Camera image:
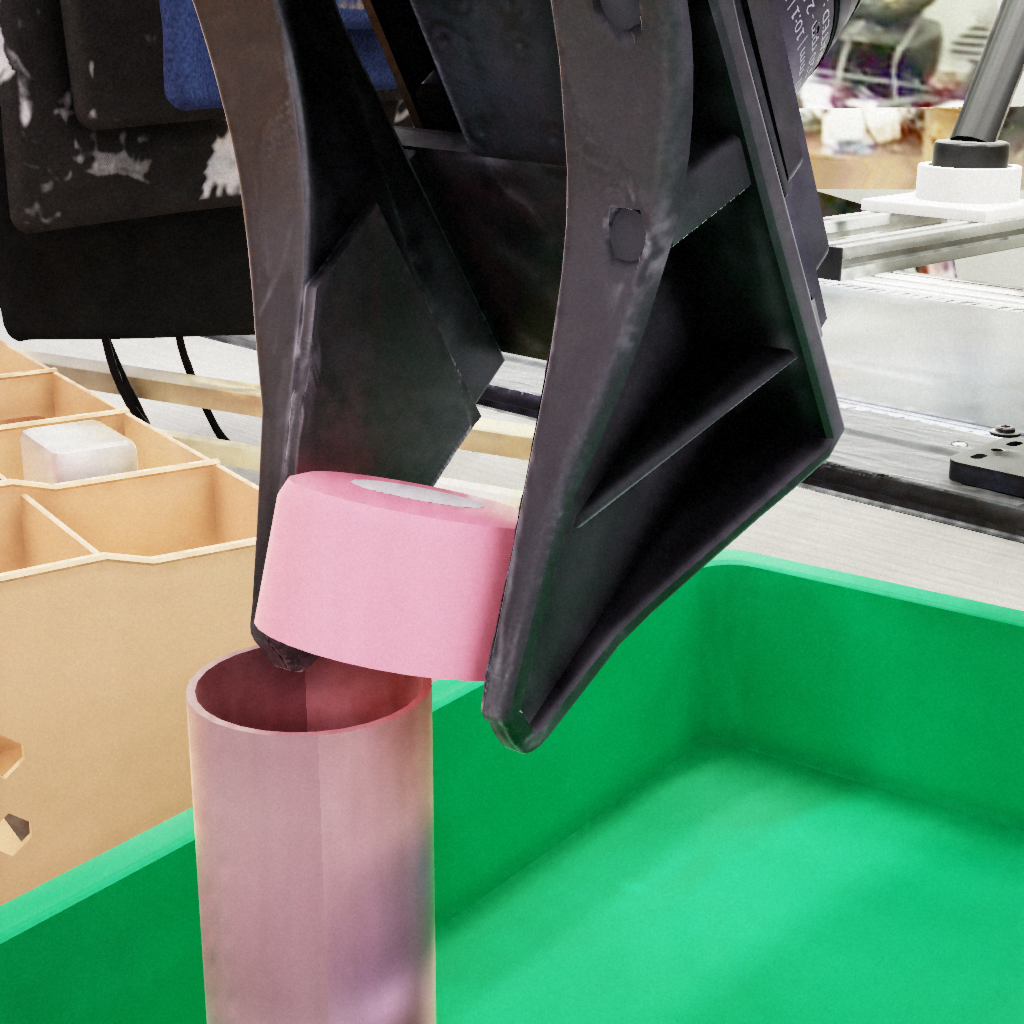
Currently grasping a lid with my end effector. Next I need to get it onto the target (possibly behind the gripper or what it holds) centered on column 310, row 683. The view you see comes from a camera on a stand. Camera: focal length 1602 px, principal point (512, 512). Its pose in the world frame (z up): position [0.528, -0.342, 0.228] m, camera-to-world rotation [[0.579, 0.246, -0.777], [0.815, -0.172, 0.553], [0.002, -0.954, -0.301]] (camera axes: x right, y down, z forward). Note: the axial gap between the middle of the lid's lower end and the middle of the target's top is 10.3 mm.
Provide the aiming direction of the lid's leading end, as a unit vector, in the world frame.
[0.06, -0.27, -0.96]

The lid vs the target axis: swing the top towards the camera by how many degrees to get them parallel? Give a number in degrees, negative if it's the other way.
10.7

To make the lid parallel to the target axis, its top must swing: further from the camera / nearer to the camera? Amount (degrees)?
10.7 deg nearer

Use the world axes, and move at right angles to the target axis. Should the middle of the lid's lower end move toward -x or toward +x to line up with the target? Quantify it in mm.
14.4 mm -x

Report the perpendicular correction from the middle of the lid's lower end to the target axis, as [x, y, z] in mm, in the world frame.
[-14.4, -7.3, 0.0]

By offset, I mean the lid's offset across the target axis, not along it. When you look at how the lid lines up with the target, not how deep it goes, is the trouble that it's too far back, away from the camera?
No

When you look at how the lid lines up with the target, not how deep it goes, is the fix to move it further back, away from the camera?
Yes

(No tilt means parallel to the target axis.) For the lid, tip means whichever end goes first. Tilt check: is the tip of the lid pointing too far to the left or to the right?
left

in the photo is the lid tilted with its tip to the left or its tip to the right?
left

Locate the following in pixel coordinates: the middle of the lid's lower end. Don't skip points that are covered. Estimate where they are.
(389, 643)

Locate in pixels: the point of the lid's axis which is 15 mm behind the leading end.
(406, 554)

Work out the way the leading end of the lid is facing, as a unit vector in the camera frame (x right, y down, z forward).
[-0.19, 0.98, 0.09]

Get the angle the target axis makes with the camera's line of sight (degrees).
66.6

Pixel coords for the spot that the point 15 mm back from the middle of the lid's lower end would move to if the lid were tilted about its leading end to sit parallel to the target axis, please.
(387, 556)

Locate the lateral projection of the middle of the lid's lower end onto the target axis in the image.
(307, 626)

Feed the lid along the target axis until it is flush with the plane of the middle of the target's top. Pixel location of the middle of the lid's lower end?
(391, 701)

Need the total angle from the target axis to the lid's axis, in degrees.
16.2
